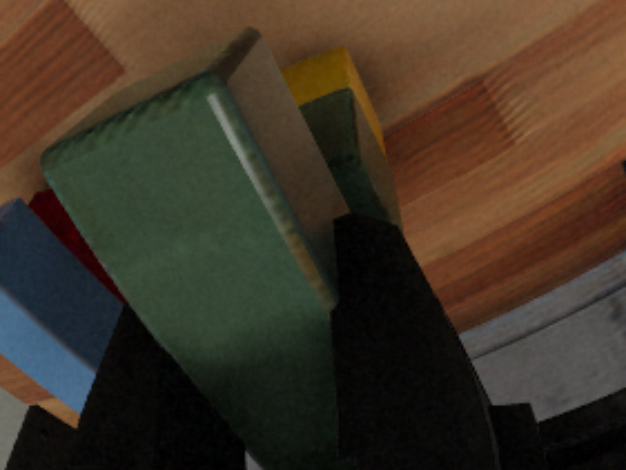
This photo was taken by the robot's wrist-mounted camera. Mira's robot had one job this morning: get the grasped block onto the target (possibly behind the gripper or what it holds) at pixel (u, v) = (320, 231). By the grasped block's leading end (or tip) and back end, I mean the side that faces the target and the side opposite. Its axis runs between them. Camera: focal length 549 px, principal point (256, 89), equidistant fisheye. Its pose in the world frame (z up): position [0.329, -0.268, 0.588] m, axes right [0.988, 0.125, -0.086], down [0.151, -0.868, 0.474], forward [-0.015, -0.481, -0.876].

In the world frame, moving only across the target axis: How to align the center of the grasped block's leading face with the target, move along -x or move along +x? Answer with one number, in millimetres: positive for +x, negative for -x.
5.5

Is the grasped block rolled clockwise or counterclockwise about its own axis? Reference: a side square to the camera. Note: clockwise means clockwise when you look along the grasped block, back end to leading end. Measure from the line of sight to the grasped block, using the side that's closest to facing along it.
Counterclockwise

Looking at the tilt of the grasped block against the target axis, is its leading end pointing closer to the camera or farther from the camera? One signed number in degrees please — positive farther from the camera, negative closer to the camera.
11

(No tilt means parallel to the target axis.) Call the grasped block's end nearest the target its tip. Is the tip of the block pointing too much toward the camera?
No

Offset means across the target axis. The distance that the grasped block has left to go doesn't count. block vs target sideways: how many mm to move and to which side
5.5 mm, right

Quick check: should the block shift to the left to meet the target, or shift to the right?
It should shift to the right.

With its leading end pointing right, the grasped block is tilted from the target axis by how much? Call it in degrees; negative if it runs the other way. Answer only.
5

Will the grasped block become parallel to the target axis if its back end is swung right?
Yes

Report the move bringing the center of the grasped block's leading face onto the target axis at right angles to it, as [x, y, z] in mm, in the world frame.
[5.5, 0.5, 0.0]

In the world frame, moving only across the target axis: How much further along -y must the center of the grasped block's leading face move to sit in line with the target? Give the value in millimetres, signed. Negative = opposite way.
-0.5

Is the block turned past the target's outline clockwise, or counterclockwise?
clockwise

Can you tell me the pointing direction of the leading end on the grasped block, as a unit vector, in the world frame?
[0.11, -0.17, -0.98]

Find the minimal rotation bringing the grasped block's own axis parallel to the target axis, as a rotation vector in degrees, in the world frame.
[10, 6, 0]
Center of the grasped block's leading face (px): (292, 260)
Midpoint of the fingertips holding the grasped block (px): (279, 283)
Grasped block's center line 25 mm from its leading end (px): (273, 350)
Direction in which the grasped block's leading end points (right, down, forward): [0.17, -0.30, 0.94]
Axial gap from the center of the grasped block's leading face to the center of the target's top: 8.6 mm
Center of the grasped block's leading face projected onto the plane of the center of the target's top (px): (293, 230)
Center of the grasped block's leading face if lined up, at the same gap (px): (320, 262)
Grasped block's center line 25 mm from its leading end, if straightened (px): (285, 369)
